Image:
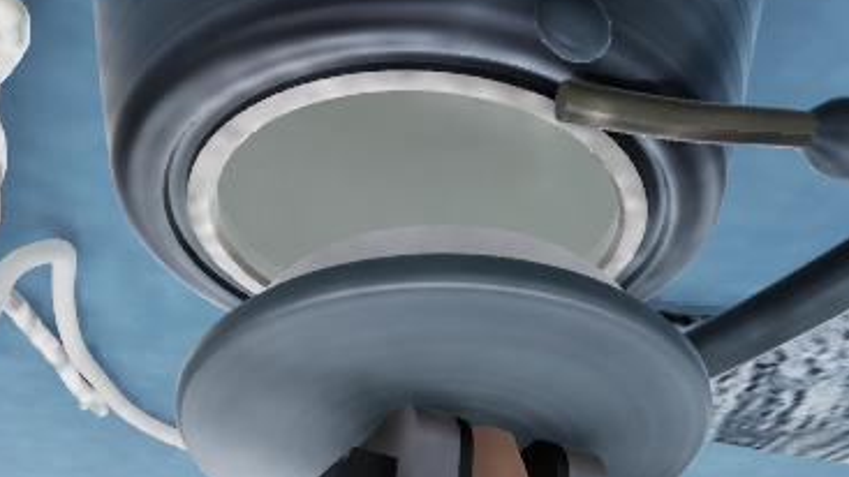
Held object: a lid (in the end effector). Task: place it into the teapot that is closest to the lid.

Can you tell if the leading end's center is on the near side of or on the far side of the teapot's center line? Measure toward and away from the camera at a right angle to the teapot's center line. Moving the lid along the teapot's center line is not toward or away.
near side
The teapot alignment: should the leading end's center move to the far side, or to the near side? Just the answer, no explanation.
far side
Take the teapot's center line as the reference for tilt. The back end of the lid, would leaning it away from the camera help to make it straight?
Yes
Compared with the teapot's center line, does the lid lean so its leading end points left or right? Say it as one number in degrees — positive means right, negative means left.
-1
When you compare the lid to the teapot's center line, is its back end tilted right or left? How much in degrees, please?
1° right
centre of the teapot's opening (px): (416, 232)
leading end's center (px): (442, 354)
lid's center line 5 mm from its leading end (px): (442, 388)
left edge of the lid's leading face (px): (245, 350)
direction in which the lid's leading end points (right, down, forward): [0.01, -0.86, 0.50]
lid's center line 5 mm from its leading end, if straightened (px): (441, 391)
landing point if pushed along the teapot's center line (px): (446, 223)
